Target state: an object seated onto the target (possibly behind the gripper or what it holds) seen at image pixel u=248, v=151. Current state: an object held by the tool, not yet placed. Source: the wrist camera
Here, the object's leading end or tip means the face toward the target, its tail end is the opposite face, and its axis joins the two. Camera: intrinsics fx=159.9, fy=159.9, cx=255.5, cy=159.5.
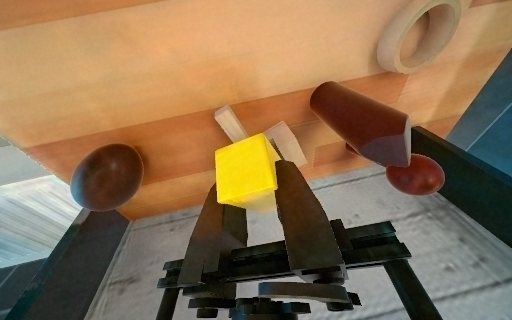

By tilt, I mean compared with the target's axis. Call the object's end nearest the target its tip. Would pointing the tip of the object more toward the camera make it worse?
Yes
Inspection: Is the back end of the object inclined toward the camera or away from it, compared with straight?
The back end is inclined 23° away from the camera.
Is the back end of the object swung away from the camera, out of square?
Yes
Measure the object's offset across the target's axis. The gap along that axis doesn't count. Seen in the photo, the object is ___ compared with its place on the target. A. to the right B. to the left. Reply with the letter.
A
